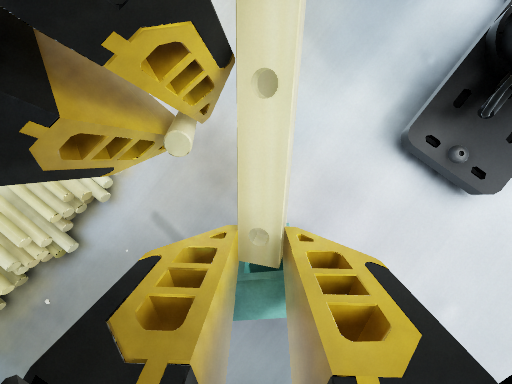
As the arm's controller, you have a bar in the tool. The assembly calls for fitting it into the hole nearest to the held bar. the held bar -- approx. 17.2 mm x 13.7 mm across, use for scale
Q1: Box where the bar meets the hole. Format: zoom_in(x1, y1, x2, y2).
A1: zoom_in(120, 70, 360, 310)
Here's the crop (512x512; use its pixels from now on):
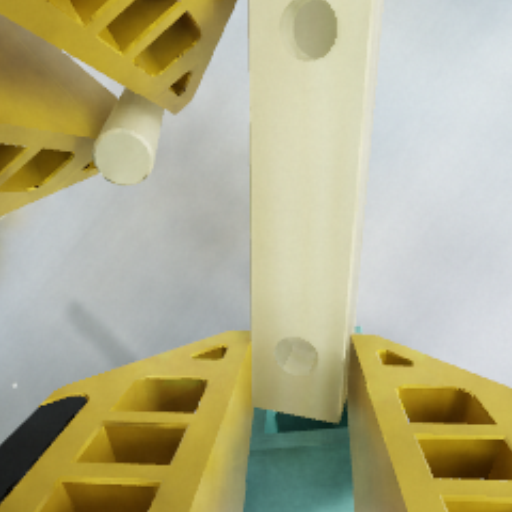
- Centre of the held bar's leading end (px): [302, 393]
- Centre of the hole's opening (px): [308, 404]
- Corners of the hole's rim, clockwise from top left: [269, 385], [348, 378], [353, 426], [264, 434]
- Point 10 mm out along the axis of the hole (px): [303, 369]
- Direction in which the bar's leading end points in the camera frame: [-0.02, 0.91, 0.41]
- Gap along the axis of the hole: 0.0109 m
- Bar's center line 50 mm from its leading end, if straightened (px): [263, 147]
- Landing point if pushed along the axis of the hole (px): [308, 434]
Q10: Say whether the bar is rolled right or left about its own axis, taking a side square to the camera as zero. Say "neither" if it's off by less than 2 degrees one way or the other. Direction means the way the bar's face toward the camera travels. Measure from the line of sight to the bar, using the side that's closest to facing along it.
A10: Left
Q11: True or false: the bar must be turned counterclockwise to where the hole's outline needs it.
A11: True
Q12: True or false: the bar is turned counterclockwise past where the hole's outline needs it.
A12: False
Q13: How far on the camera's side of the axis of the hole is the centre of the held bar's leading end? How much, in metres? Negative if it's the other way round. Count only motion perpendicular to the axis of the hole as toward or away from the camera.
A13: 0.0087
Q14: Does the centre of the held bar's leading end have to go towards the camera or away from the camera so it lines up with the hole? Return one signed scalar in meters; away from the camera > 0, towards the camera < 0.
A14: 0.0087
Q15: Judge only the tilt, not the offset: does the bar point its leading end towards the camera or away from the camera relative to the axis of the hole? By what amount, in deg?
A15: Towards, 1.1 degrees
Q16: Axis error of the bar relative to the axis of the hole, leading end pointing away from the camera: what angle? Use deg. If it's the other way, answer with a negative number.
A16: -1.1
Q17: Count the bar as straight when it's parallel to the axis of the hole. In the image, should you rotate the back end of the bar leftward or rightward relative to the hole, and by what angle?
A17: Leftward, 9.1°
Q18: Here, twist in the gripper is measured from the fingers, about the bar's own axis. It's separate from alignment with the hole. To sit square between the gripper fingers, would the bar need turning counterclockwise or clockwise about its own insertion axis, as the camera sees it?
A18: Counterclockwise
